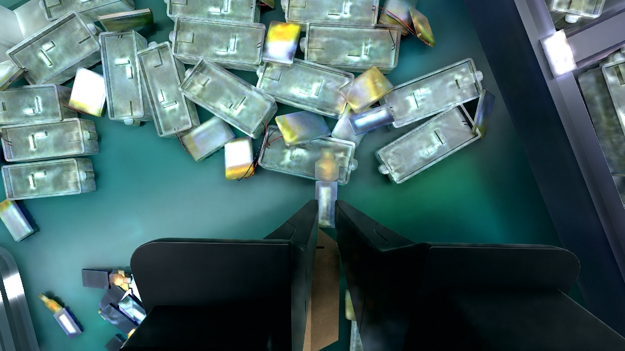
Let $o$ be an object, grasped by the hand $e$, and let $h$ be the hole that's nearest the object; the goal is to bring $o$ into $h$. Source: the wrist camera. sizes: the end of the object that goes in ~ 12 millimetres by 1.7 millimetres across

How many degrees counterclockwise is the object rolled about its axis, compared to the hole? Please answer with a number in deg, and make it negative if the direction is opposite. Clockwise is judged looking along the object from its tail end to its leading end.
-6
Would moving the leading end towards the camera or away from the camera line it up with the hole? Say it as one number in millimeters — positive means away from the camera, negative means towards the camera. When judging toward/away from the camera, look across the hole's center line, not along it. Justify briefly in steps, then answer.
Leading end at (325, 227), hole at (312, 247)
Gap along the axis ≈ 9.0 mm
Pushed straight in, it lands at (325, 243)
Its miss has a component of 4.1 px away from the camera
Scale that way ≈ 0.76 px/mm
Offset = 4.1 / 0.76 = 5.4 mm
So: -5.4
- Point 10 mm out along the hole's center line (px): (312, 228)
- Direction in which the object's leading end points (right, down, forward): [-0.02, 1.00, 0.02]
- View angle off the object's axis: 74°
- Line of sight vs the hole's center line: 66°
